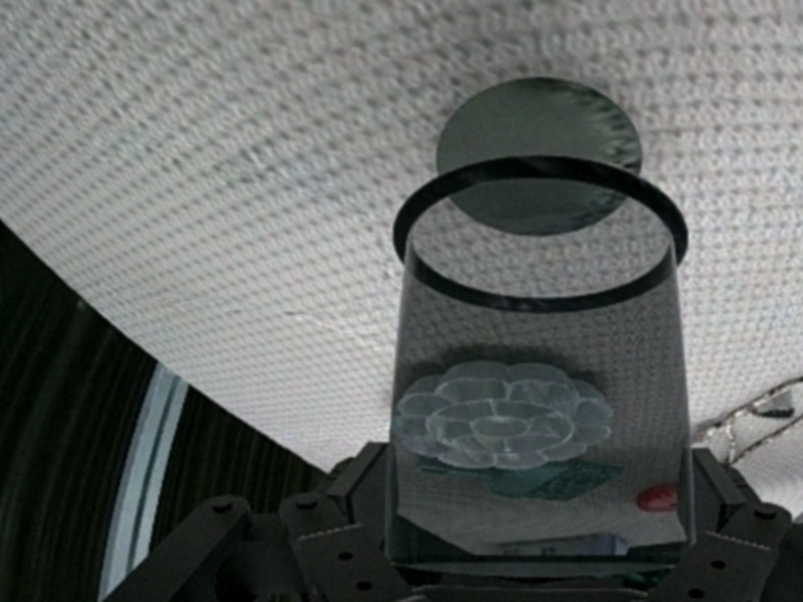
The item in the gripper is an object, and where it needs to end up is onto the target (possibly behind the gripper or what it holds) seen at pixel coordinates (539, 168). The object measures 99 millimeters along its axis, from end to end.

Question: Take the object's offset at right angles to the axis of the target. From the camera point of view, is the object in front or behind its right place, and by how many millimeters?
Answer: In front, 6.6 mm
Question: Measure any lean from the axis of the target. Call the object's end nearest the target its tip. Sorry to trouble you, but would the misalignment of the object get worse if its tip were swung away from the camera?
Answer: No
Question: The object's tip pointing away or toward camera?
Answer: toward
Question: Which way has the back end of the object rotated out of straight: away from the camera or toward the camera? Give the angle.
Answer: Away from the camera, 11°
